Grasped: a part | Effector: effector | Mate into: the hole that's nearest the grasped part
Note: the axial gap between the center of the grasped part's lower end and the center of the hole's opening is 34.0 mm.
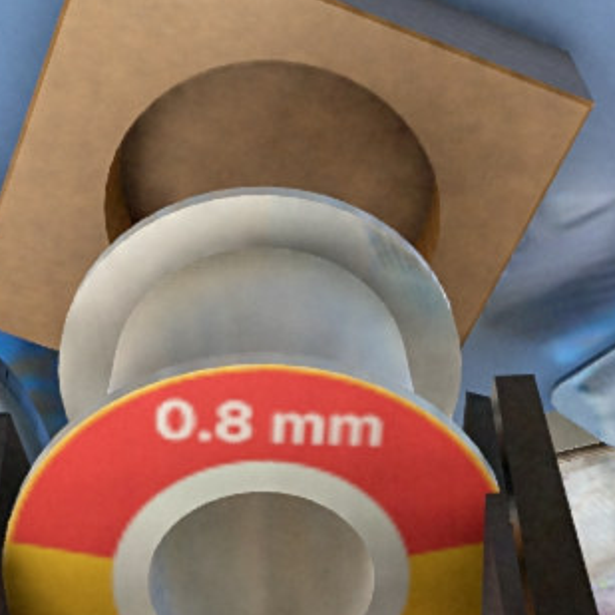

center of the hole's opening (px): x=271, y=218
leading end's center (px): x=260, y=366
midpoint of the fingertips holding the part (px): x=241, y=433
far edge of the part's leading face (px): x=242, y=525
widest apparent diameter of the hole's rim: 337 px
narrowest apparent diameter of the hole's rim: 299 px
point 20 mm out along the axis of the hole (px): x=263, y=286
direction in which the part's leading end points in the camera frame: [-0.02, -0.38, 0.92]
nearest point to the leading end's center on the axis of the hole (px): x=256, y=343
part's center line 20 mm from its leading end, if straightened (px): x=249, y=469
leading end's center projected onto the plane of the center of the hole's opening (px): x=275, y=239

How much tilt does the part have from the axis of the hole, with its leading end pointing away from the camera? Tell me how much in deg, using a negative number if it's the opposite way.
1

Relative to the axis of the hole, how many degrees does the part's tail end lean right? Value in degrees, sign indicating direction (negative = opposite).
4

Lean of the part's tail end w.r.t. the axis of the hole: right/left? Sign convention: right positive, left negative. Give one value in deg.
4

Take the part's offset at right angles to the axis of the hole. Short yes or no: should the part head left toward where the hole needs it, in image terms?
Yes

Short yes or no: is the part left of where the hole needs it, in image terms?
No

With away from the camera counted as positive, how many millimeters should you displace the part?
-3.4 mm
